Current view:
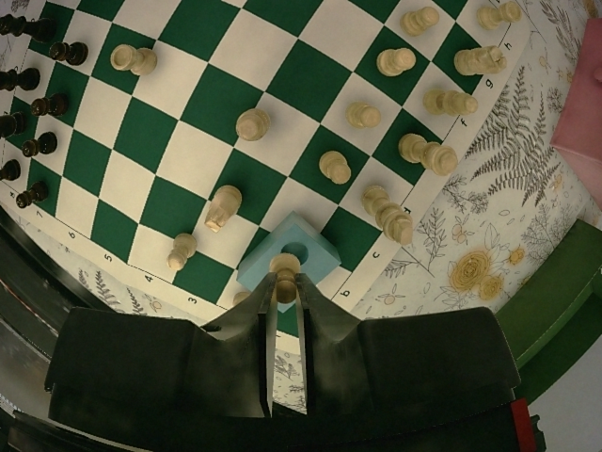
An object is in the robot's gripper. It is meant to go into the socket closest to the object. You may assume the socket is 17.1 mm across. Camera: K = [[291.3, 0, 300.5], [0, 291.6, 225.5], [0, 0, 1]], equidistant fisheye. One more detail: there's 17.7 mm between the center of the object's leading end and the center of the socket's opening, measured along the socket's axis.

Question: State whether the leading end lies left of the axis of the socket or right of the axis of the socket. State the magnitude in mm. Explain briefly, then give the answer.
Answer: Leading end at (284, 266), socket at (294, 254)
Gap along the axis ≈ 17.7 mm
Pushed straight in, it lands at (284, 250)
Its miss has a component of 10.0 px left
Scale that way ≈ 1.69 px/mm
Offset = 10.0 / 1.69 = 5.9 mm
Final answer: left, 5.9 mm
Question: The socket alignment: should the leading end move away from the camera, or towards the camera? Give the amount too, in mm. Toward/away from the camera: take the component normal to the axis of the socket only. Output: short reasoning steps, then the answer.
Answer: Leading end at (284, 266), socket at (294, 254)
Gap along the axis ≈ 17.7 mm
Pushed straight in, it lands at (284, 250)
Its miss has a component of 5.1 px towards the camera
Scale that way ≈ 1.47 px/mm
Offset = 5.1 / 1.47 = 3.5 mm
Final answer: away, 3.5 mm
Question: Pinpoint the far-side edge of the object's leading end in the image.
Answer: (285, 278)
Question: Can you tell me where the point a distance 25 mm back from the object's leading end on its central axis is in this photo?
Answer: (285, 294)
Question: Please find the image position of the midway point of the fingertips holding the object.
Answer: (284, 269)
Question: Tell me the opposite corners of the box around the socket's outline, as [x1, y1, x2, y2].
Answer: [280, 241, 308, 266]
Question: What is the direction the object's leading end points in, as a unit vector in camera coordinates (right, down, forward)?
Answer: [-0.06, -0.40, 0.92]
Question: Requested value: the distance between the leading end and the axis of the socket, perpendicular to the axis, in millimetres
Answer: 6.8 mm
